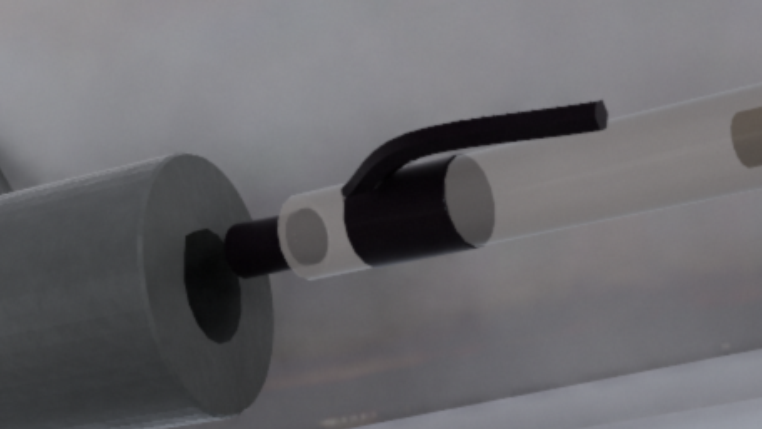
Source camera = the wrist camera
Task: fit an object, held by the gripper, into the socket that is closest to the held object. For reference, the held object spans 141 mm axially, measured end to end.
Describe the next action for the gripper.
Tilt the object's tail end 11 degrees farther from the camera, pivoting on its leading end. Move the object 0.0032 m down in the image and 0.0032 m closer to the camera. Then guide it straight in.
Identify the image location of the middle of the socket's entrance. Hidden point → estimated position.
(212, 283)
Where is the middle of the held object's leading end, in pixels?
(240, 251)
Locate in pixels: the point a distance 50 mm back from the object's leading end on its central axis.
(598, 173)
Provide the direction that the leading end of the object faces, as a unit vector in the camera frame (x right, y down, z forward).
[-0.75, 0.18, 0.64]
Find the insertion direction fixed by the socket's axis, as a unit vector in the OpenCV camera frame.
[-0.86, 0.18, 0.48]
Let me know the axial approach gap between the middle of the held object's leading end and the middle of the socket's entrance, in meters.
0.0033 m
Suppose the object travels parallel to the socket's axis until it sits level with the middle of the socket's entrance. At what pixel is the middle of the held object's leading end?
(218, 256)
